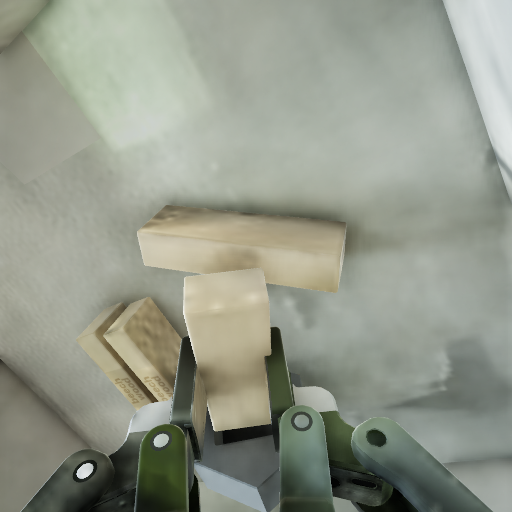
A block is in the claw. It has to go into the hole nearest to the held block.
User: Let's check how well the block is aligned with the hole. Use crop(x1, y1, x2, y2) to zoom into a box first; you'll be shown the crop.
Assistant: crop(150, 210, 400, 460)
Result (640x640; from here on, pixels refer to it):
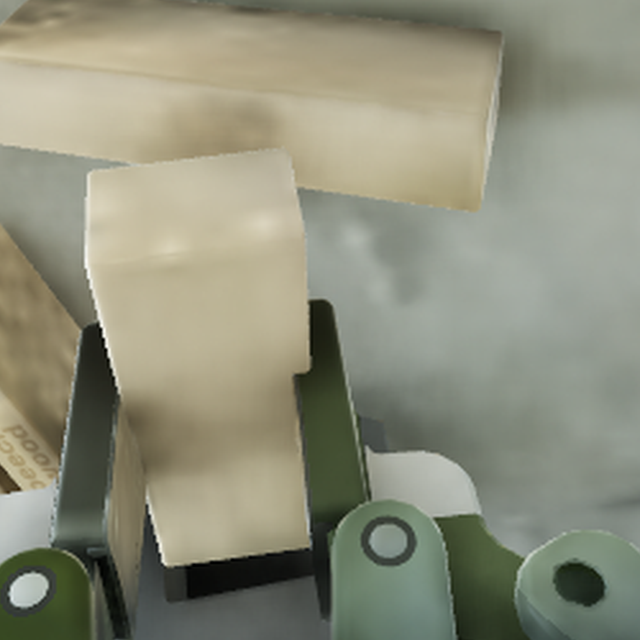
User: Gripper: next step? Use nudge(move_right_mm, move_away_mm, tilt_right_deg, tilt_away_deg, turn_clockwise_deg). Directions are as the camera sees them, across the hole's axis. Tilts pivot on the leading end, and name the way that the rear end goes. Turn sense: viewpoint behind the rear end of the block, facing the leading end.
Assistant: nudge(1.8, -1.6, -4, 2, -1)
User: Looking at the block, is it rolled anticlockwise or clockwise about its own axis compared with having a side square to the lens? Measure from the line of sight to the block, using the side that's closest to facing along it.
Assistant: clockwise
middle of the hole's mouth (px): (252, 524)
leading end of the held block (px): (236, 513)
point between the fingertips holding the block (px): (216, 355)
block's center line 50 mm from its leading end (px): (201, 334)
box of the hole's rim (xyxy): [158, 451, 354, 604]
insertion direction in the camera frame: [0.15, 0.74, 0.66]
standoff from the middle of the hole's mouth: 2.2 mm
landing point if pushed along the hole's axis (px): (239, 520)
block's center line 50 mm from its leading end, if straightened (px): (172, 332)
